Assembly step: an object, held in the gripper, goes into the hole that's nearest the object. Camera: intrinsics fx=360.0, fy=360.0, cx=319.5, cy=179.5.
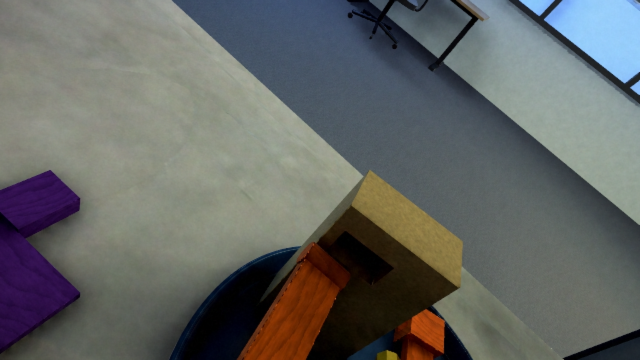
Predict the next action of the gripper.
Tilt the object's tail end 2° right and 8° to the near side, pivoting on its leading end. Turn it 6° counterclockwise, as seen from its tail end. Shift the object 15 mm right and 7 mm to the near side. Then push it straight in.
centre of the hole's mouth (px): [359, 259]
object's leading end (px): [328, 258]
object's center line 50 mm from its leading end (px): [283, 340]
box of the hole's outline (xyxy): [325, 230, 394, 285]
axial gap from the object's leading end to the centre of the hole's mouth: 2 mm
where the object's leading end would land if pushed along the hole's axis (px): [330, 255]
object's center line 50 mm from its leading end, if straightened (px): [289, 335]
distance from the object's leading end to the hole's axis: 16 mm
